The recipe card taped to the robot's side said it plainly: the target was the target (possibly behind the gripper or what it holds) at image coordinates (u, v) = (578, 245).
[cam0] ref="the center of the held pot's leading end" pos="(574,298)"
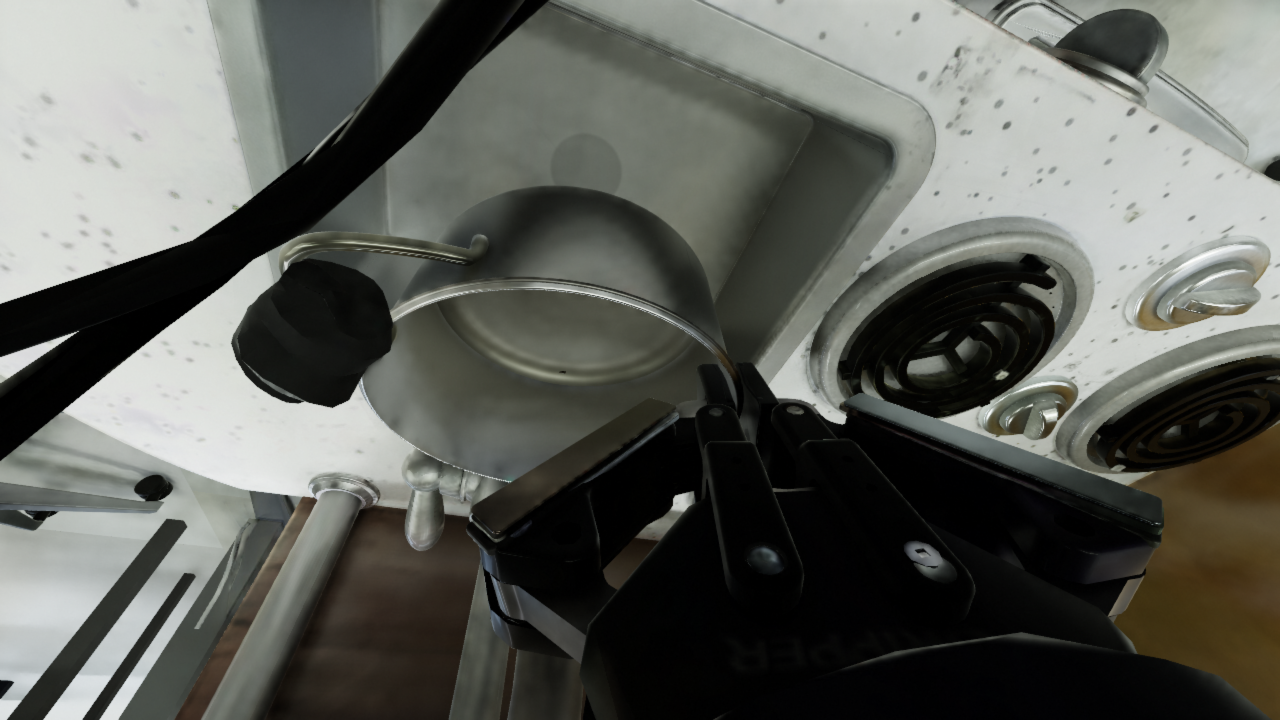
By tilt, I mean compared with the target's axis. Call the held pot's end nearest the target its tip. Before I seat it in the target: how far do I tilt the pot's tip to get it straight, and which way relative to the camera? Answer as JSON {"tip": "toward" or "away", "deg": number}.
{"tip": "away", "deg": 9}
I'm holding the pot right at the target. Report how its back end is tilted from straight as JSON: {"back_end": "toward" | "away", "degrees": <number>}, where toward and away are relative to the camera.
{"back_end": "away", "degrees": 9}
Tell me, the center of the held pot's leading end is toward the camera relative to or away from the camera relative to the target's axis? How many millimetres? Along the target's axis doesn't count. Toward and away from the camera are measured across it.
away, 17.7 mm
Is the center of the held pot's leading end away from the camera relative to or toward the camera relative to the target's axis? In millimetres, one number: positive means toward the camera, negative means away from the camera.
-17.7
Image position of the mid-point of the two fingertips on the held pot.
(725,384)
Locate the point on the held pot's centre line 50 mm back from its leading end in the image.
(562,392)
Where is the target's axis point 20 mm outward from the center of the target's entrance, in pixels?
(575,270)
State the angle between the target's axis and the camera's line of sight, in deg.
29°
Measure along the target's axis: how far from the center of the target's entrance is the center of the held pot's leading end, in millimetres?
14.5 mm
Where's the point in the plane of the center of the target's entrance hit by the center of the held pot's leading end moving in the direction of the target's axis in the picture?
(577,280)
